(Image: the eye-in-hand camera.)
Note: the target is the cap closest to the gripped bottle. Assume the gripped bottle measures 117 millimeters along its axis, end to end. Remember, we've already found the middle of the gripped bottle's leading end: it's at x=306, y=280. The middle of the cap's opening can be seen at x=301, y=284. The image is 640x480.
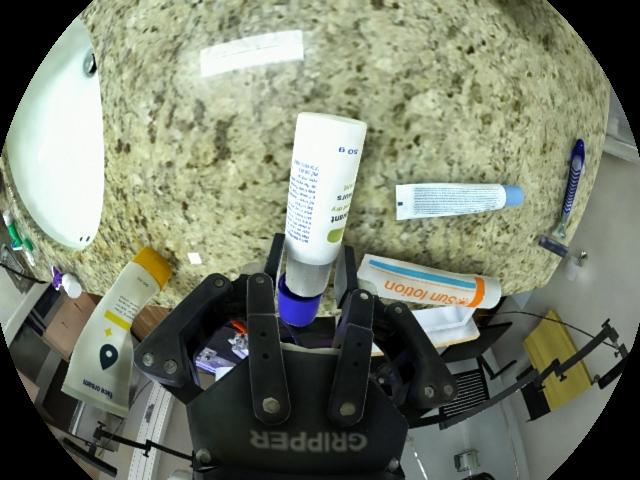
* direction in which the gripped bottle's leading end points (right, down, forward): [-0.15, 0.80, 0.58]
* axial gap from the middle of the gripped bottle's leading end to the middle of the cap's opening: 0.0072 m
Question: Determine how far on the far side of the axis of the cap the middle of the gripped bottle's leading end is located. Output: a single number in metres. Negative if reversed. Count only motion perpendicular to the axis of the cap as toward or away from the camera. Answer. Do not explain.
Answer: -0.0024
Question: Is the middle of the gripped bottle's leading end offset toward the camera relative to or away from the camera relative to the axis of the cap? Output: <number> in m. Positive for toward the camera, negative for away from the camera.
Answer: 0.0024
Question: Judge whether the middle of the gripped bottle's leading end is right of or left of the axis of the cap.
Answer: right
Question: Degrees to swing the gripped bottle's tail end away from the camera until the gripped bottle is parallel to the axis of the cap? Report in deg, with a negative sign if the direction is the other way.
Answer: 1
